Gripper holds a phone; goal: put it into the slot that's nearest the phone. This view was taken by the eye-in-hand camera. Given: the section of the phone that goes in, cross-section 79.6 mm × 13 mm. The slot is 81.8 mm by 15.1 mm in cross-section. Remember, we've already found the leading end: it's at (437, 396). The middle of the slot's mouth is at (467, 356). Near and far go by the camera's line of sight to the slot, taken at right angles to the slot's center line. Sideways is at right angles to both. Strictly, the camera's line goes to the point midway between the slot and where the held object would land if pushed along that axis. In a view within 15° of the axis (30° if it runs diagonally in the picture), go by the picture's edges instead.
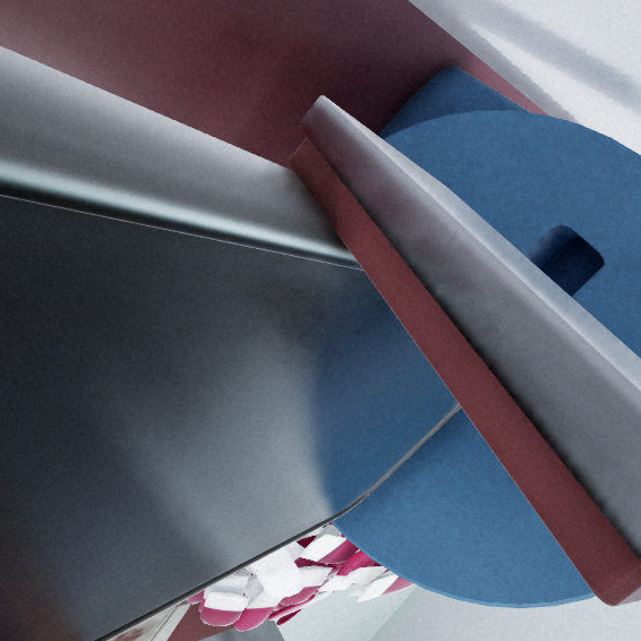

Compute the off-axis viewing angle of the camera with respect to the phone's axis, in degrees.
19.9
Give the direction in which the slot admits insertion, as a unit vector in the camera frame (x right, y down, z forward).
[0.43, 0.01, 0.90]
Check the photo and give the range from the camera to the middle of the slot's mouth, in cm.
17.0 cm
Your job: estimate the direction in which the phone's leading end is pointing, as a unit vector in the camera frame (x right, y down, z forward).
[0.45, 0.08, 0.89]
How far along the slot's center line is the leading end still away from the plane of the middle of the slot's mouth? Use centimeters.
0.3 cm
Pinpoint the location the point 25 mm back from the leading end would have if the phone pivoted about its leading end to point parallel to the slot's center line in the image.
(403, 413)
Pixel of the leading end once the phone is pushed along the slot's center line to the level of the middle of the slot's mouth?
(441, 394)
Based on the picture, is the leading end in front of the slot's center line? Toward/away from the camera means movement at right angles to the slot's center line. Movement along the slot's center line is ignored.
No
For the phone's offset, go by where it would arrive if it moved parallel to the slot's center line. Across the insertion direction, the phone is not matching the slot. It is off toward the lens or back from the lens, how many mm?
Back from the lens, 11 mm.
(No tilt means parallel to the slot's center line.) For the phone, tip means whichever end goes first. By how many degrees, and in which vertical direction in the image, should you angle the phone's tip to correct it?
4.0° up
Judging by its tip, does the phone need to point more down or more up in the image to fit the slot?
up
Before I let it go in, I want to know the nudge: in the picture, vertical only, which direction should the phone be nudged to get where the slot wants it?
Up
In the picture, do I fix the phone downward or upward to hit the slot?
Fix it upward in the picture.
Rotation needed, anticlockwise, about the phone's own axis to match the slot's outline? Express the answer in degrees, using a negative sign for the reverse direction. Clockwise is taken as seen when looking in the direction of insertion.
0.5
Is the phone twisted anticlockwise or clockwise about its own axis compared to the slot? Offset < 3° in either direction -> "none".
none
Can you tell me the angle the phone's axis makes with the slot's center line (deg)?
4.0
